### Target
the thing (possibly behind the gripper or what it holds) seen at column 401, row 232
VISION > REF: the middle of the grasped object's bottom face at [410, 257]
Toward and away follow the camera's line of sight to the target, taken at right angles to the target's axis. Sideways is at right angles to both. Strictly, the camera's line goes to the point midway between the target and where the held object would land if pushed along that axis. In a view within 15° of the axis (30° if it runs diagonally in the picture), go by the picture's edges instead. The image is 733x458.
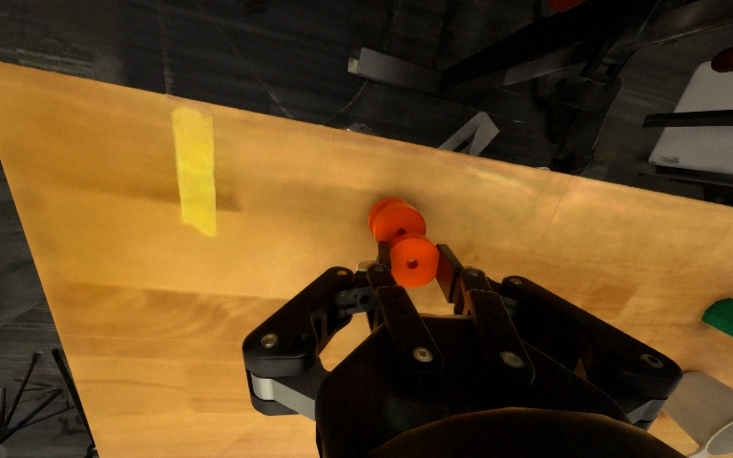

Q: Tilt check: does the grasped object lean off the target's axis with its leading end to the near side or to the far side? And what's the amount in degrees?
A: 6° to the far side
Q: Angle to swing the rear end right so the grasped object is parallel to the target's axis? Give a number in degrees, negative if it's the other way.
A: 6
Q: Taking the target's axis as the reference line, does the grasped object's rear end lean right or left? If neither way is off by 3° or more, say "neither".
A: Left
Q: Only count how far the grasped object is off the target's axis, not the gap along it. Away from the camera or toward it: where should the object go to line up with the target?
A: Toward it
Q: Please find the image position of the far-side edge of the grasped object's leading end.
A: [422, 277]
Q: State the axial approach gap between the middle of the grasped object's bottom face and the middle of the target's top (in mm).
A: 10.4
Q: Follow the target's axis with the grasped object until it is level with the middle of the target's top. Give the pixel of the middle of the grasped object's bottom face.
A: [406, 250]
